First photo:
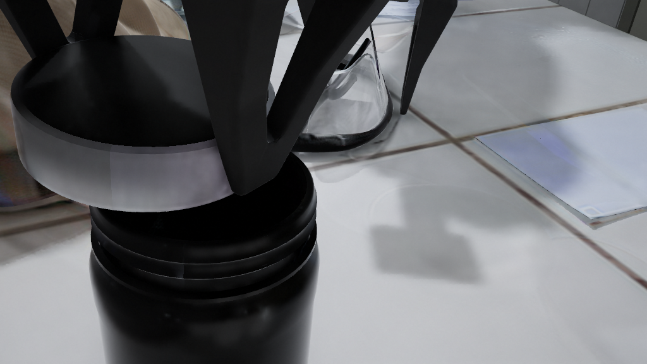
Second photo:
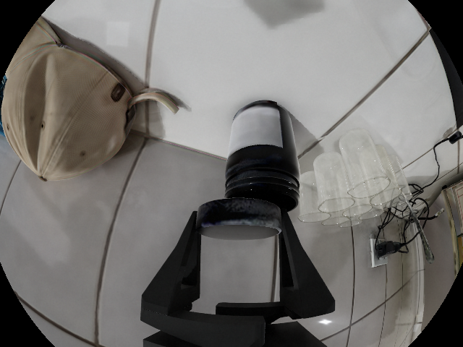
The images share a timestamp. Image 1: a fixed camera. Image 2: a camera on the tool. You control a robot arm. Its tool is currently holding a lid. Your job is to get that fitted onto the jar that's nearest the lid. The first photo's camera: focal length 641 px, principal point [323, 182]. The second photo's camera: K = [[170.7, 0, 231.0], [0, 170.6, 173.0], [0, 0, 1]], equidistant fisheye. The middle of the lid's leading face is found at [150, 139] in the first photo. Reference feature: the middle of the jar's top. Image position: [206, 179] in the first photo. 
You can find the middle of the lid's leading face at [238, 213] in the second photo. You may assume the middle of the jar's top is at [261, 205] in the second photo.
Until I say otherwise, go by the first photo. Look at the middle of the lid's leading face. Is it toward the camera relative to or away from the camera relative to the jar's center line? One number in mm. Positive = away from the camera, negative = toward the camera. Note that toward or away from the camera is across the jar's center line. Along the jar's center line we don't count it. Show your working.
The first photo: leading end at [150, 139], jar at [206, 179]
The second photo: leading end at [238, 213], jar at [261, 205]
Let g be the gap along the axis, d the offset away from the first photo's camera, and s the offset to the right in the first photo
s ≈ -14.0 mm
In the first photo it looks 11.2 mm out along the axis: 0.84 g + 0.54 d + 0.03 s = 11.2
In the second photo it looks 6.8 mm out along the axis: 0.94 g - 0.25 d - 0.25 s = 6.8
Solving: g = 6.5 mm, d = 11.4 mm
Answer: 11.4
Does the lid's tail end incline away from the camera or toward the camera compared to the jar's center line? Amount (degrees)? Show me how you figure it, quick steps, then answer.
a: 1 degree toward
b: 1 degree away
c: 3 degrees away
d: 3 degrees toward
Leading end at [150, 139]
10 mm back along its center line: [149, 106]
If it were straight, that would be at [148, 105]
The difference has a component of 0.9 px toward the camera
At about 1.69 px/mm, that's 0.9 / 1.69 = 0.5 mm
Its tail end leans asin(0.5 / 10) = 3° that way, so its leading end points away from the camera
Answer: d
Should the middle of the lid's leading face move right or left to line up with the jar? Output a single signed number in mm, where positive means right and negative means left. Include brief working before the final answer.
Leading end at [150, 139], jar at [206, 179]
Gap along the axis ≈ 6.6 mm
Pushed straight on, it lands at [152, 160]
Its miss has a component of 53.1 px left
Scale that way ≈ 3.79 px/mm
Offset = 53.1 / 3.79 = 14.0 mm
Answer: 14.0
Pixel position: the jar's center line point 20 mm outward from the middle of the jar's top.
[204, 111]
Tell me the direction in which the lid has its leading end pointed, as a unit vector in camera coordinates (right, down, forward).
[-0.14, 0.81, 0.57]
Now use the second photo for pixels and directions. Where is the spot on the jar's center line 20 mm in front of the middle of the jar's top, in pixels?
[260, 230]
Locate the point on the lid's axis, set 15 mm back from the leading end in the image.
[238, 232]
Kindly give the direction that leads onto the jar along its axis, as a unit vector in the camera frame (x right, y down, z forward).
[0.10, -0.85, 0.51]
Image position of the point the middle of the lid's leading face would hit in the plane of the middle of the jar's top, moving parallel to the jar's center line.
[239, 205]
